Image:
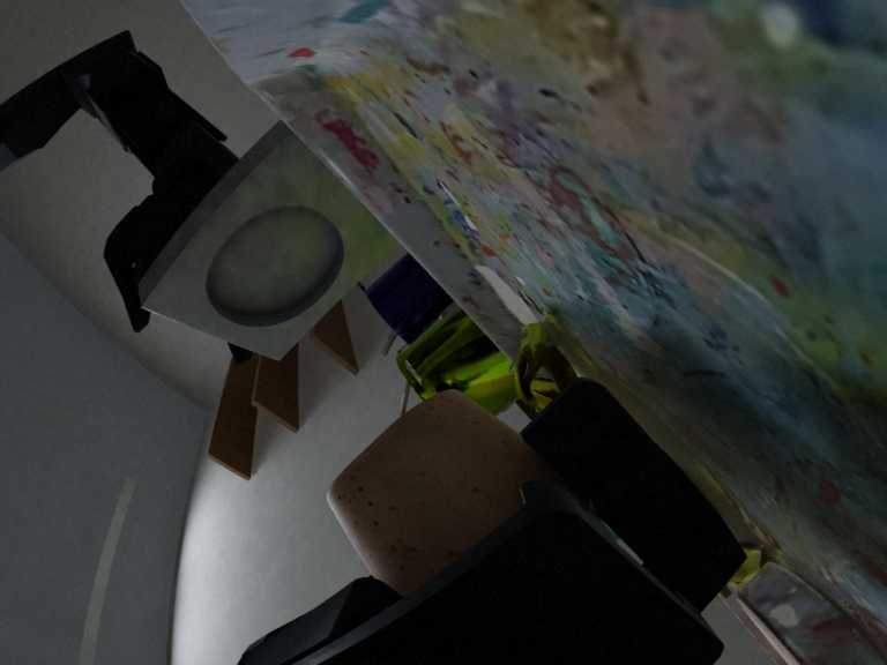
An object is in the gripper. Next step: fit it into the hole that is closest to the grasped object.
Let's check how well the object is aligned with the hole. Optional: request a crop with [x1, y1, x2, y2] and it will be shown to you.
[100, 115, 650, 665]
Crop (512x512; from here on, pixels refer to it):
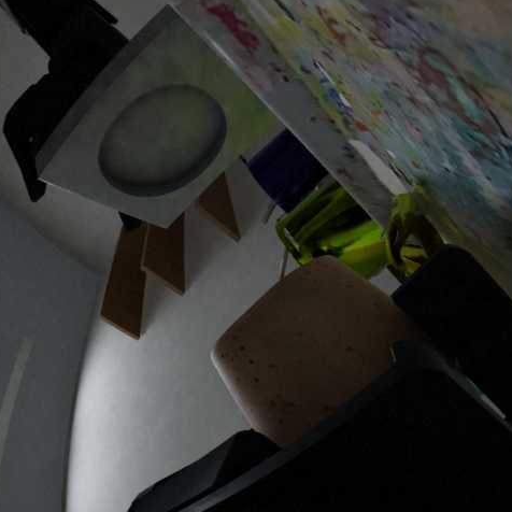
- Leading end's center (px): (273, 307)
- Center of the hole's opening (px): (165, 145)
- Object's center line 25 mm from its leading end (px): (308, 345)
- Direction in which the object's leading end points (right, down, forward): [-0.68, -0.67, 0.31]
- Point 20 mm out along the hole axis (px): (177, 166)
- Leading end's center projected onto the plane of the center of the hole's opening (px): (174, 154)
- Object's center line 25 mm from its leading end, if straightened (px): (304, 348)
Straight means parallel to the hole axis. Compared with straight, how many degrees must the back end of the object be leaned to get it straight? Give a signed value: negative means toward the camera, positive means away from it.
-6°
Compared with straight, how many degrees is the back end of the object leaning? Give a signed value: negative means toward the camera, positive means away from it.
+6°
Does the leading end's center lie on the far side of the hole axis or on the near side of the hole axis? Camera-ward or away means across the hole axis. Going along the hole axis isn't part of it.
Far side
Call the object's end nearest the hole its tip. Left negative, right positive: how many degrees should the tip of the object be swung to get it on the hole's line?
6°
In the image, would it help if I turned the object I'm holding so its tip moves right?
Yes
